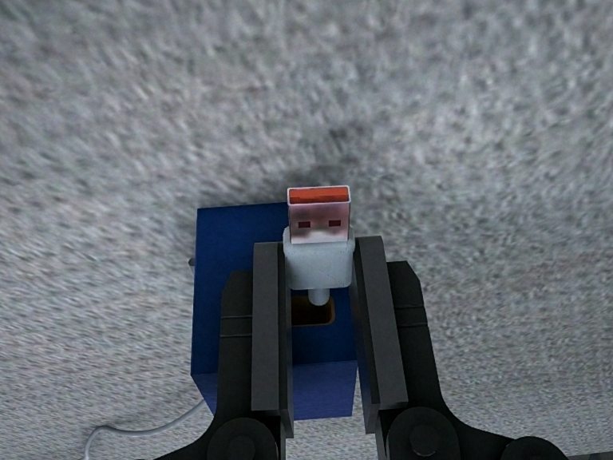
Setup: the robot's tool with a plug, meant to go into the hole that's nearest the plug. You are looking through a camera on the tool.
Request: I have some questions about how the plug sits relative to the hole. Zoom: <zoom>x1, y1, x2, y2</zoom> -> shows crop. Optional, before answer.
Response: <zoom>210, 160, 390, 340</zoom>
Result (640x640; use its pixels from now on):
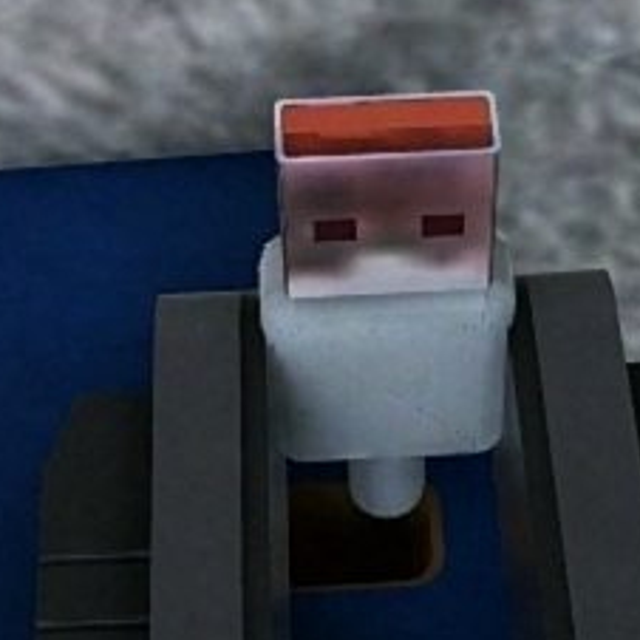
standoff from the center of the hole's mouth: 7 mm
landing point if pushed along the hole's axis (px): x=387, y=535
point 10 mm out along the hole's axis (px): x=313, y=470
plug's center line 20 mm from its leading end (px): x=386, y=312

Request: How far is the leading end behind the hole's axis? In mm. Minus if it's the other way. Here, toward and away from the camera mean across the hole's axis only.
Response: 0
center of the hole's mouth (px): x=319, y=535

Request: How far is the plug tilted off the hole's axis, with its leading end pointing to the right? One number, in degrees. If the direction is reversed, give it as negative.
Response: -1.0
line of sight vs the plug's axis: 31.8 degrees
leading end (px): x=386, y=488

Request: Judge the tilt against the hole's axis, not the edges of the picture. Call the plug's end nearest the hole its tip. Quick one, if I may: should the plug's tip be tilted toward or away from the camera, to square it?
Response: Away

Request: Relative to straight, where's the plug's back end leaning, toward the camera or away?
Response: It's leaning away from the camera.
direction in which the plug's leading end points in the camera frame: [0.02, 0.62, 0.78]
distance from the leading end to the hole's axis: 5 mm
